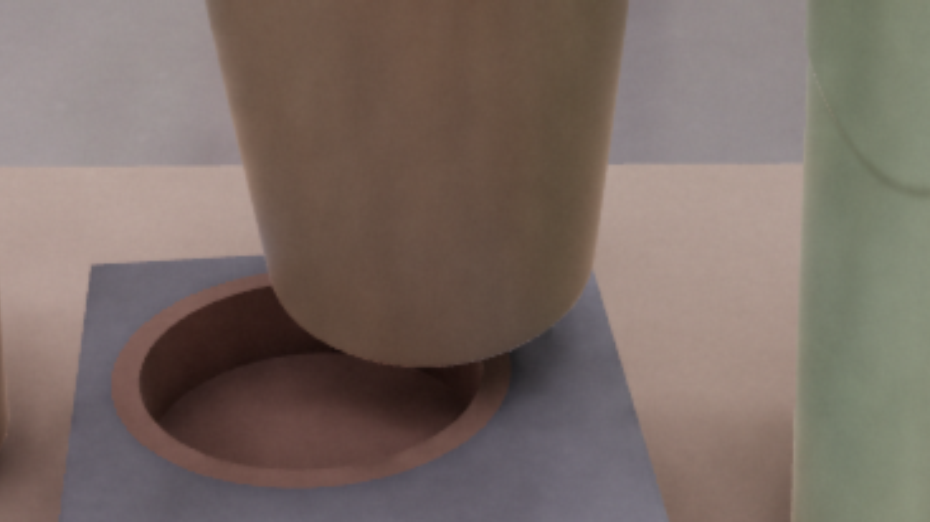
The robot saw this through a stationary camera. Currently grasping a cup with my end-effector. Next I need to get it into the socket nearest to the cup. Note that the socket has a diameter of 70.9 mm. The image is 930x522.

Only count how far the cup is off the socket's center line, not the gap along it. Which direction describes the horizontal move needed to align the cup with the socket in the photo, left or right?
Left
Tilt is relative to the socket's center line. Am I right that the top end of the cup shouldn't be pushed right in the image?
No
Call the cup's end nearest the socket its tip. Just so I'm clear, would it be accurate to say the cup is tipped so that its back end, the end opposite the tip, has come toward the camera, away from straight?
Yes
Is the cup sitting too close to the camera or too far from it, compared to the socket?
Too far
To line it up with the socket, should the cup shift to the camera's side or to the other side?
the camera's side
